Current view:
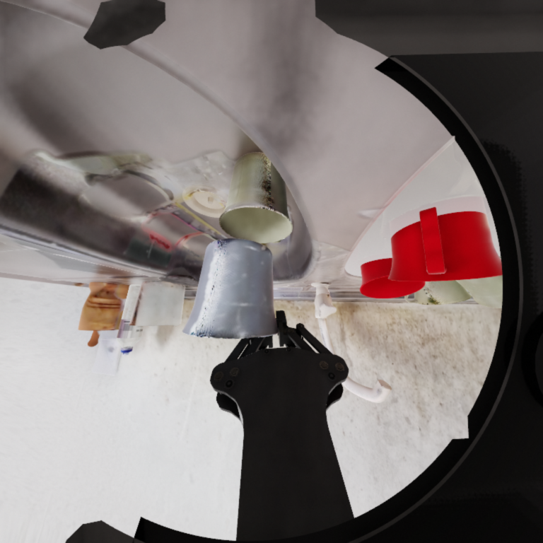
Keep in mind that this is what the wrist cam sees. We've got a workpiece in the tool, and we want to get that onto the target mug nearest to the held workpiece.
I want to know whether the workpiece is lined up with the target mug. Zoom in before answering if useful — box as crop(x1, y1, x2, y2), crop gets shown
crop(150, 140, 380, 370)
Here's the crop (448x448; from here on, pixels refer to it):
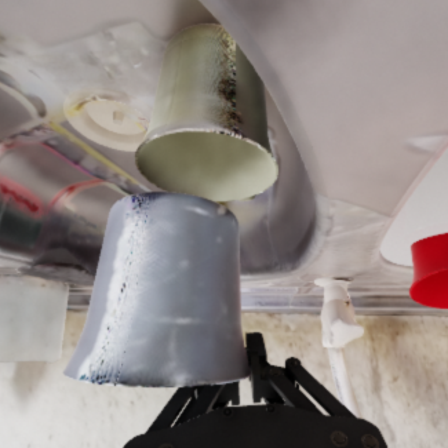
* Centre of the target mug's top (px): x=207, y=173
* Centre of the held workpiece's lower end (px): x=177, y=211
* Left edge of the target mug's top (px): x=134, y=165
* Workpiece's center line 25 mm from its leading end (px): x=174, y=255
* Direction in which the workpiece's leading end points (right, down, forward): [0.03, -0.98, 0.21]
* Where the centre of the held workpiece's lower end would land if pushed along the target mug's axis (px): x=181, y=159
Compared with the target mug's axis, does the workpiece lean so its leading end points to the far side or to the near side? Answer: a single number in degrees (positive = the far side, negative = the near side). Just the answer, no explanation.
-2
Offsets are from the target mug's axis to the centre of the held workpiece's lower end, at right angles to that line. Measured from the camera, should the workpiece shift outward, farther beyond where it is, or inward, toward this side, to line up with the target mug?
Outward
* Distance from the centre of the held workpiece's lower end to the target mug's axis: 20.4 mm
